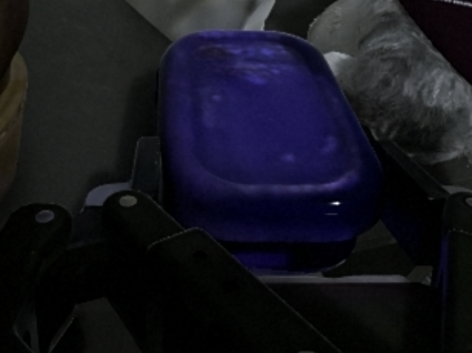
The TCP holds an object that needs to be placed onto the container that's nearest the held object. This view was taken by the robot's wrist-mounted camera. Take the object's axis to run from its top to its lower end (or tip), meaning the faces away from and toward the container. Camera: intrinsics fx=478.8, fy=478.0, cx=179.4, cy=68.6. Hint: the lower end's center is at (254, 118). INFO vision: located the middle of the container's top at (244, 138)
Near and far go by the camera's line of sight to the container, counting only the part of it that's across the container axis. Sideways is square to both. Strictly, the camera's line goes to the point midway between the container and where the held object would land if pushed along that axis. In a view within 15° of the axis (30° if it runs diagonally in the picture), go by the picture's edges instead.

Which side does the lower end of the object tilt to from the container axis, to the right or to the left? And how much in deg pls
12° right
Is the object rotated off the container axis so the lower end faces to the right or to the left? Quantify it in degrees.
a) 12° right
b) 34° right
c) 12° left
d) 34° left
a
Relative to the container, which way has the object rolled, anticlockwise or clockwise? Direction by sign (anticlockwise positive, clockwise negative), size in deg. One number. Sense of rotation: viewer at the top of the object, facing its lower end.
-1
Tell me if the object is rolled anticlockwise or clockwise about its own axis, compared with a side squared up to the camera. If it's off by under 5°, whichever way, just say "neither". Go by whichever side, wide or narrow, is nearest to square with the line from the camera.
anticlockwise
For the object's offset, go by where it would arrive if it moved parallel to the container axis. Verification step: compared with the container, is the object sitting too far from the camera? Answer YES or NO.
NO
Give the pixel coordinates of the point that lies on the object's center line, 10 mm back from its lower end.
(256, 96)
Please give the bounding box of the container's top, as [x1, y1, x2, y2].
[154, 54, 356, 268]
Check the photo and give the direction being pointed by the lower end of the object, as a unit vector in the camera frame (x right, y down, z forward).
[-0.02, 0.84, 0.54]
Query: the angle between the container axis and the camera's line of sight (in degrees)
50
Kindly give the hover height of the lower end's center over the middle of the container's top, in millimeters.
15
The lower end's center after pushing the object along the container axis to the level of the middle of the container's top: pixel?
(242, 145)
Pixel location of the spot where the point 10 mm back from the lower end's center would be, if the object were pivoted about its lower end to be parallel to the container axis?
(262, 98)
